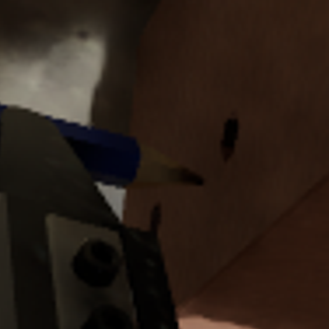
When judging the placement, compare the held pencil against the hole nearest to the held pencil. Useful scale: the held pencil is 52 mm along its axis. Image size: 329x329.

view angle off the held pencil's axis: 60°
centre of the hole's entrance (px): (229, 135)
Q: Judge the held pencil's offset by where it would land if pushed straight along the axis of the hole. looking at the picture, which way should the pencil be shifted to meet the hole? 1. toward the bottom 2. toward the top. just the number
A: 2
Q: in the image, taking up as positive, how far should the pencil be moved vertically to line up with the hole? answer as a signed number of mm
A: +7.9 mm
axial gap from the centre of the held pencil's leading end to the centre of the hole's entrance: 2.4 mm
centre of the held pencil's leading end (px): (202, 181)
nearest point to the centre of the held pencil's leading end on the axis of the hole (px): (215, 133)
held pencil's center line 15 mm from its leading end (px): (120, 161)
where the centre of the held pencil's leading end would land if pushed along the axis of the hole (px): (217, 184)
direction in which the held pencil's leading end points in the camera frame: [0.85, 0.28, 0.43]
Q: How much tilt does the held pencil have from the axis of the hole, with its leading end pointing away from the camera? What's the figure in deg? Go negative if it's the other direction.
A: 15
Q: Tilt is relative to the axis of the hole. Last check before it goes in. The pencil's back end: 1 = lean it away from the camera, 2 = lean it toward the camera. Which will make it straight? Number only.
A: 1
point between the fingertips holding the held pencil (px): (15, 122)
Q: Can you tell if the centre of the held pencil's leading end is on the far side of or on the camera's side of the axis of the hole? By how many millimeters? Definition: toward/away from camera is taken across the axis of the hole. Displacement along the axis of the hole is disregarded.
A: 2.7 mm to the far side
